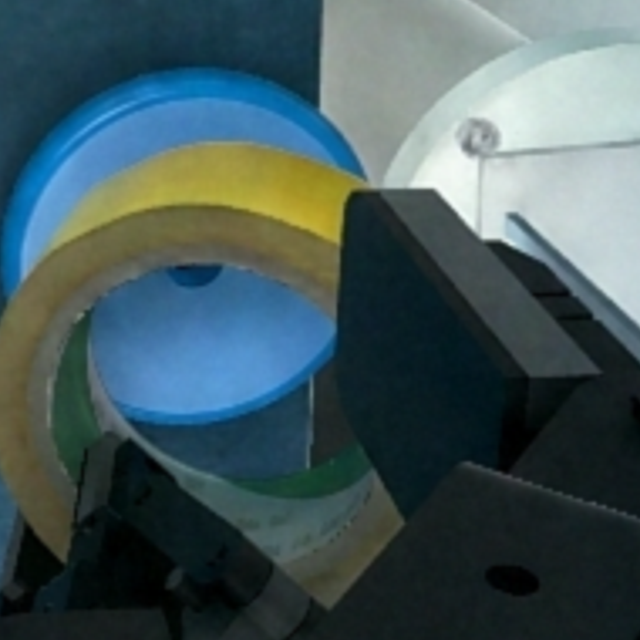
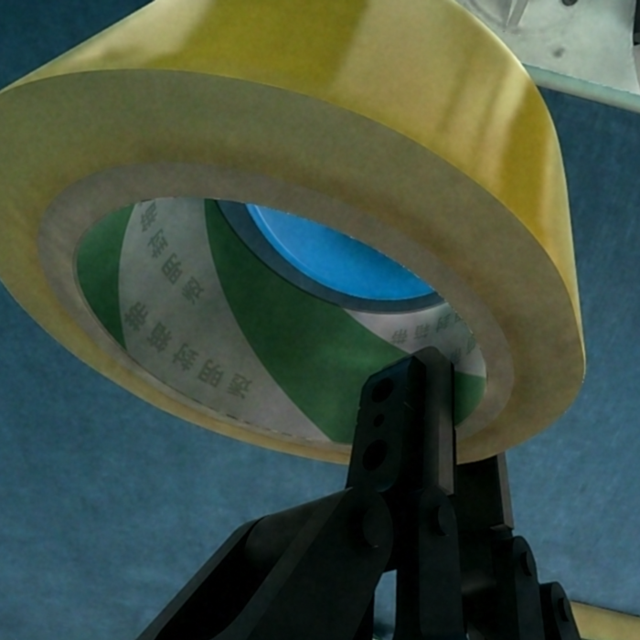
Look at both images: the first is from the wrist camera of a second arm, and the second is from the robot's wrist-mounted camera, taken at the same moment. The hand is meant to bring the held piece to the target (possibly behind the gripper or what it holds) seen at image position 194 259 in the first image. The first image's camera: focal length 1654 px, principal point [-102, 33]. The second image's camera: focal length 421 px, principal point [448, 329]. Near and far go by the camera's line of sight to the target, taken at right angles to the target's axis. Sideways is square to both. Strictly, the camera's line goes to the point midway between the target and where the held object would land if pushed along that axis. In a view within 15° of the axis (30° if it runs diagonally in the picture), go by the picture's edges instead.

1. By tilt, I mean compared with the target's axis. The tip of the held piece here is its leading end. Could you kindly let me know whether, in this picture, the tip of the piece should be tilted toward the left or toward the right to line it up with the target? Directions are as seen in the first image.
The tip should be tilted toward the left.
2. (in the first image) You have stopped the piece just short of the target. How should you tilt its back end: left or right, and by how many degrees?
Right, 18°
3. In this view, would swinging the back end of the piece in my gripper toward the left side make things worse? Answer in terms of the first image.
Yes
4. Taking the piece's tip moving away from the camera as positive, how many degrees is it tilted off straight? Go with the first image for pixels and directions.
13°
